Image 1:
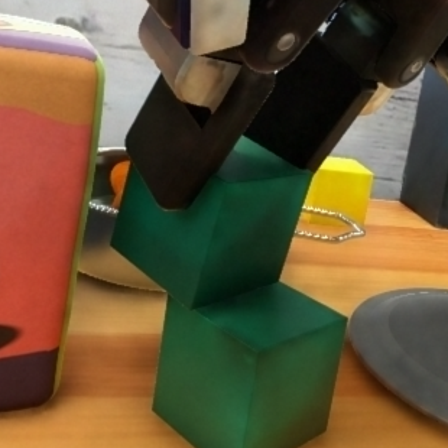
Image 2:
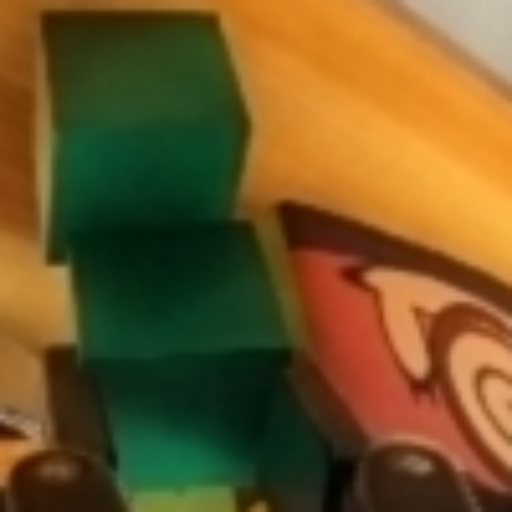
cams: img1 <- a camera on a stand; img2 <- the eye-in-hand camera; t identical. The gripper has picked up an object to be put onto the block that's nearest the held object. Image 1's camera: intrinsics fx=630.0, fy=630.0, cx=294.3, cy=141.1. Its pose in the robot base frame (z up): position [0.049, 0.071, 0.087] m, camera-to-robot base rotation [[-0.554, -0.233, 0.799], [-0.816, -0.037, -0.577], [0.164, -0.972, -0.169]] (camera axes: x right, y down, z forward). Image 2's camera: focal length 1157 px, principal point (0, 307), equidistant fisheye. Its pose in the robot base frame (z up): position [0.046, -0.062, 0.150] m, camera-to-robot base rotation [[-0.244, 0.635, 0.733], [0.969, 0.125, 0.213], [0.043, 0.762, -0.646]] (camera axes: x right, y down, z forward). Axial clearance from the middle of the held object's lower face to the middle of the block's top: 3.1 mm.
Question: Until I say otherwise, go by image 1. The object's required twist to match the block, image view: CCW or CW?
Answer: CW
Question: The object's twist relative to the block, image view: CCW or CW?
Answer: CCW
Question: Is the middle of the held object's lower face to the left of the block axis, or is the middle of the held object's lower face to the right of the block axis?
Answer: left
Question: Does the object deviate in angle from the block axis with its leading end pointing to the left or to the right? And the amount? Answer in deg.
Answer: left, 7°
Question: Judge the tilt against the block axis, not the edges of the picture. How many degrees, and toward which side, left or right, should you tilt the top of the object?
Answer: 7 degrees, left
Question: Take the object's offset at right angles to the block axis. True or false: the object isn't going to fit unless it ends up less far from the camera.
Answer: True
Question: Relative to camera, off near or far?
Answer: Far
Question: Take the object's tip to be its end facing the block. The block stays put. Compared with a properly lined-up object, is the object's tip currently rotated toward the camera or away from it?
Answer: The tip is rotated 6° away from the camera.
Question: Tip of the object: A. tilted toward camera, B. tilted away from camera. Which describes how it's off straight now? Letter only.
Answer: B
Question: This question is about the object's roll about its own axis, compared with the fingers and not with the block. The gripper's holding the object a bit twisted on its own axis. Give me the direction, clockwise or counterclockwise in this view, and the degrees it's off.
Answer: Counterclockwise, 5°
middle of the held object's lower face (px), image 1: (195, 264)
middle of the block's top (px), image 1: (259, 304)
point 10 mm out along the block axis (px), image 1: (266, 262)
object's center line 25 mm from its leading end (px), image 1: (223, 168)
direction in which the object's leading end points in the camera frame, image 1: [-0.29, 0.92, 0.25]
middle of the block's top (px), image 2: (145, 200)
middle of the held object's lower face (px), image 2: (159, 295)
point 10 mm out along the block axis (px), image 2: (153, 248)
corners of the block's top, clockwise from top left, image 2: (51, 127), (255, 126), (225, 263), (44, 268)
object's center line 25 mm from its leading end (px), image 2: (181, 406)
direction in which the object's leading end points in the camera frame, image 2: [-0.03, -0.65, 0.76]
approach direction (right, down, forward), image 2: [-0.04, -0.76, 0.65]
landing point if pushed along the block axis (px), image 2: (156, 280)
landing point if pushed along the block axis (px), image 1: (194, 276)
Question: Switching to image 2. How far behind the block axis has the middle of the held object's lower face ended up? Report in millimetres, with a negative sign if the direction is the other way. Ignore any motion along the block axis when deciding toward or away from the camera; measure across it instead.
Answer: +18.9
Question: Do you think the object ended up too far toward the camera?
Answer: No
